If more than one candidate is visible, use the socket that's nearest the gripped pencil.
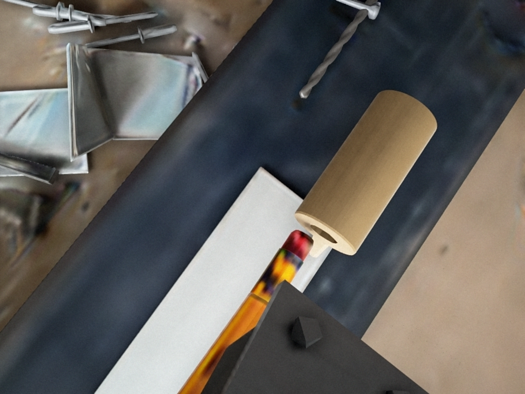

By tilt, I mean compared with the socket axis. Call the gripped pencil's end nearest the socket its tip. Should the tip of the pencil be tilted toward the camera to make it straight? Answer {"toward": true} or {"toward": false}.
{"toward": true}
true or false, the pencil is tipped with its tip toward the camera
false
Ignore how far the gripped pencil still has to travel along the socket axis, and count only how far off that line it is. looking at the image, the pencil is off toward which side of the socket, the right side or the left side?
the left side
